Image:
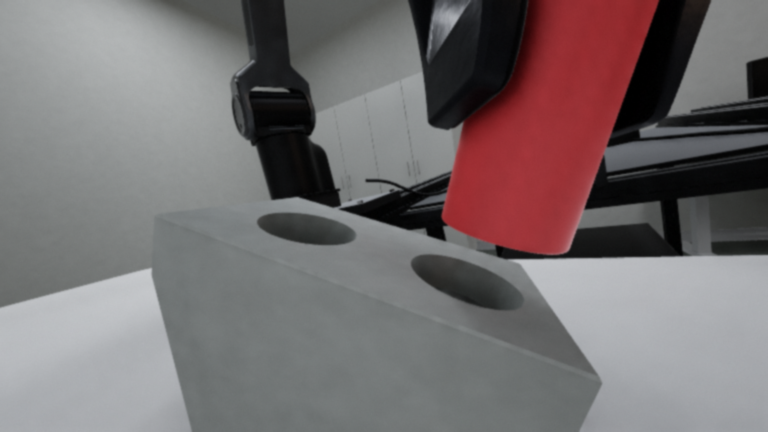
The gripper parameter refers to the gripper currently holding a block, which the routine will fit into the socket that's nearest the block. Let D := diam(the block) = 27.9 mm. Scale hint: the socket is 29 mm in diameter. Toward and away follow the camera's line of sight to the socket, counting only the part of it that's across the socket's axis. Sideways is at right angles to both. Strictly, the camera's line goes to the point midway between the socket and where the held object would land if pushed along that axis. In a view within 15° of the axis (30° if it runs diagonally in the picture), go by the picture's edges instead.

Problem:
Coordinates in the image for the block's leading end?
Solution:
(499, 231)
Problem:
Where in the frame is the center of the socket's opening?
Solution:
(464, 277)
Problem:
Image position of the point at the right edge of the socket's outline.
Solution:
(524, 300)
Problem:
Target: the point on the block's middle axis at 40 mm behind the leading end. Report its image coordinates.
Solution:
(553, 44)
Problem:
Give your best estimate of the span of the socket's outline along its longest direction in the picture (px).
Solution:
120 px
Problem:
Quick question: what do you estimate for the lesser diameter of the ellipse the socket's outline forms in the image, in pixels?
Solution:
38 px
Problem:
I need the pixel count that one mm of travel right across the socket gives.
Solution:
4.1
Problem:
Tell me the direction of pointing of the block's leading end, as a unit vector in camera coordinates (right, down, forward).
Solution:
[-0.17, 0.96, 0.24]
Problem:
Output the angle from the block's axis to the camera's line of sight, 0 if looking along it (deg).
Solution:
79°
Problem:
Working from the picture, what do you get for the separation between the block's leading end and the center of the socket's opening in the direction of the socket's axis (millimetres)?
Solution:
14.5 mm
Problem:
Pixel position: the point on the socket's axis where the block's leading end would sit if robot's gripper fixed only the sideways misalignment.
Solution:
(481, 225)
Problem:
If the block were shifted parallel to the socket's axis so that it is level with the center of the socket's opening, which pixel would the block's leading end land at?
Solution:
(480, 286)
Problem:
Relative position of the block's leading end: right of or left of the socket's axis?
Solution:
right
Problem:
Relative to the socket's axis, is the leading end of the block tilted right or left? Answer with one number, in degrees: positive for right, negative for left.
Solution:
2
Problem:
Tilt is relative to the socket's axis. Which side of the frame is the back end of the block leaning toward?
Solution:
Left
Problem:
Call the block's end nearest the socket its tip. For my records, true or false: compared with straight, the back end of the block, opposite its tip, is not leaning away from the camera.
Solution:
True
